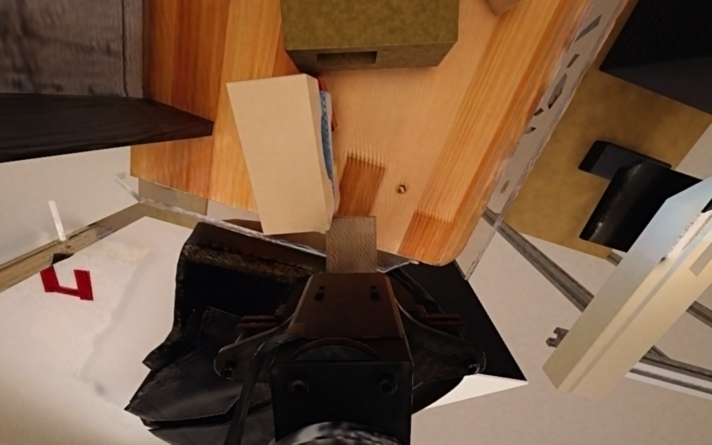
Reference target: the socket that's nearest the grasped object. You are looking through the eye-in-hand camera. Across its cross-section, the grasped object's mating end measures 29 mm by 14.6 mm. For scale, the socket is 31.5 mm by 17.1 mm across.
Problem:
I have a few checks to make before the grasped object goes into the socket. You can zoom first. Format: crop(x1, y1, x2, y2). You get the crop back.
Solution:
crop(190, 0, 570, 380)
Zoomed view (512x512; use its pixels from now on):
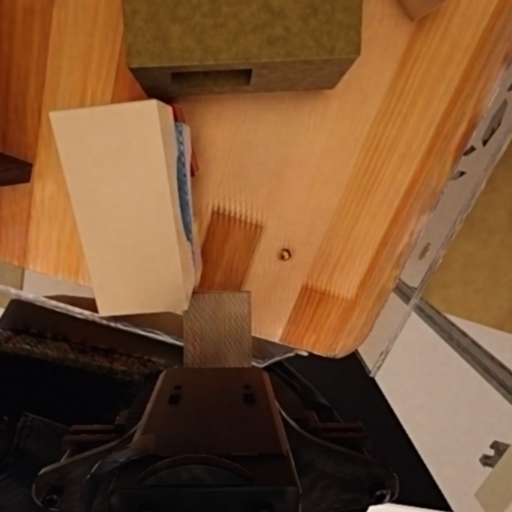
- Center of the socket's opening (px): (209, 79)
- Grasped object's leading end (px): (217, 291)
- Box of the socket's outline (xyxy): [164, 68, 252, 89]
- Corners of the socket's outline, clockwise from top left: (164, 72), (252, 68), (250, 85), (171, 89)
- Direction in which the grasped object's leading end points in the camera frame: [-0.02, -1.00, -0.04]
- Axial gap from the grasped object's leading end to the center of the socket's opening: 0.0831 m
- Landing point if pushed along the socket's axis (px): (209, 85)
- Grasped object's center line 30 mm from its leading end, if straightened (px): (219, 355)
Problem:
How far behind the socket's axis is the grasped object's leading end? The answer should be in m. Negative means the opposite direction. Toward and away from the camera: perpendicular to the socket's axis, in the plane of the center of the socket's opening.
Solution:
+0.0066
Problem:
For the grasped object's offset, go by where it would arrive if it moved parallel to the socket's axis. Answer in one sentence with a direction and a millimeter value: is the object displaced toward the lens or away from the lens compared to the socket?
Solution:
It is displaced 6.6 mm away from the lens.
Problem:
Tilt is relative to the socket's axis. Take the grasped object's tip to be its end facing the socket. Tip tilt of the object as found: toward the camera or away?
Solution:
As found, the tip is tilted 9° away from the camera.
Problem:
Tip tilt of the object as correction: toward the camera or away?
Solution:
As correction, the tip should be tilted 9° toward the camera.
